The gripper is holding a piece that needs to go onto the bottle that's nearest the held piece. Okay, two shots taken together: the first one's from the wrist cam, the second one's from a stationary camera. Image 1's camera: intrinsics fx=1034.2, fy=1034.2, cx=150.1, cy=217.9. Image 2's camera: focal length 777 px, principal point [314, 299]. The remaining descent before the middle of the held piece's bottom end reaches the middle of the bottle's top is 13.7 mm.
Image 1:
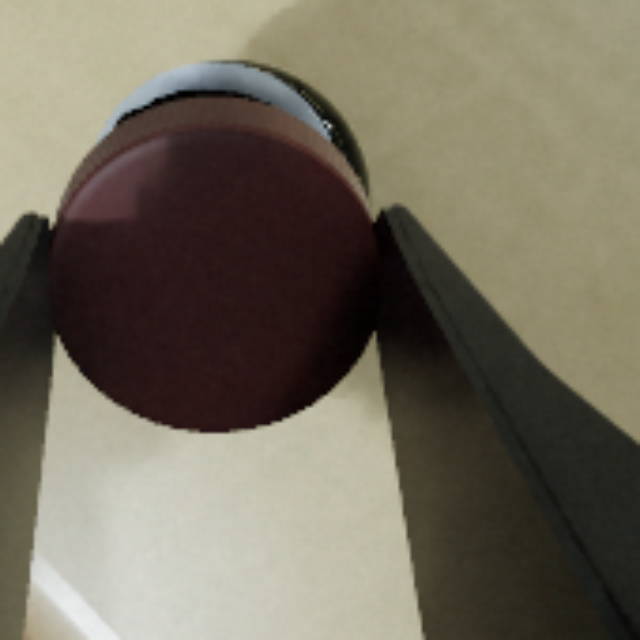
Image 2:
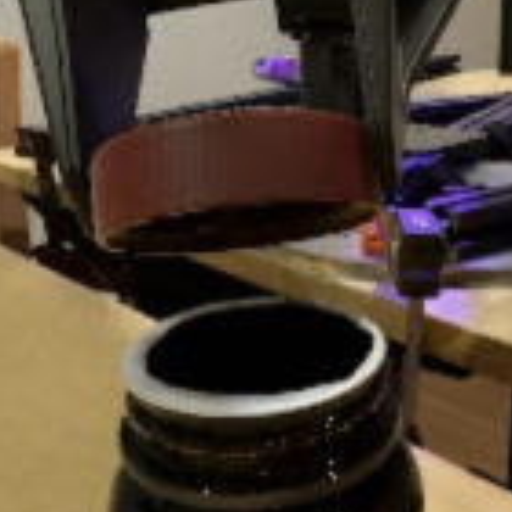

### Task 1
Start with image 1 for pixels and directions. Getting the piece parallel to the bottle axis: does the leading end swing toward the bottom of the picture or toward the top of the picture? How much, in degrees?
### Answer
25° down
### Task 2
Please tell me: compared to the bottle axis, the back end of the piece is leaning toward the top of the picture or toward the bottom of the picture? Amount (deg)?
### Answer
25° down
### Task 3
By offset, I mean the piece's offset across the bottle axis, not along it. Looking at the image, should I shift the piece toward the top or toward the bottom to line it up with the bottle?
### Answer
Shift it toward the top of the image.
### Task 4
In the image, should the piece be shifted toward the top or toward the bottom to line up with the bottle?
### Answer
Toward the top
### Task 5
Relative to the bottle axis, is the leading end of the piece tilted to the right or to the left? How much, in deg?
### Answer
6° left
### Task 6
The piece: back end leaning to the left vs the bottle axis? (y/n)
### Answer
No
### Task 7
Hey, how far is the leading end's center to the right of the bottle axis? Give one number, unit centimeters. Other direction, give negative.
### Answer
+0.2
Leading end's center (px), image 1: [212, 251]
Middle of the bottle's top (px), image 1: [210, 188]
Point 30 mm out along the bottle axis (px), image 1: [181, 164]
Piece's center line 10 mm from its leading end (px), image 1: [213, 285]
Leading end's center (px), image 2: [243, 230]
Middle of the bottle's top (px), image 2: [254, 345]
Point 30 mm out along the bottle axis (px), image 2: [236, 125]
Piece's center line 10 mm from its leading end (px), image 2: [235, 162]
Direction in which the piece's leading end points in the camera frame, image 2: [0.12, 0.99, -0.06]
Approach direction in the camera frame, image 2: [0.04, 0.93, 0.37]
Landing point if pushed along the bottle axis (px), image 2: [250, 318]
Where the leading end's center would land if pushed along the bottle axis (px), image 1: [223, 254]
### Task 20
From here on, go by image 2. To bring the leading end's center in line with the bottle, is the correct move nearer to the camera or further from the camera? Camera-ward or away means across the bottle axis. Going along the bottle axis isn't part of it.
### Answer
Nearer
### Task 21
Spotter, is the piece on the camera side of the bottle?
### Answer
No
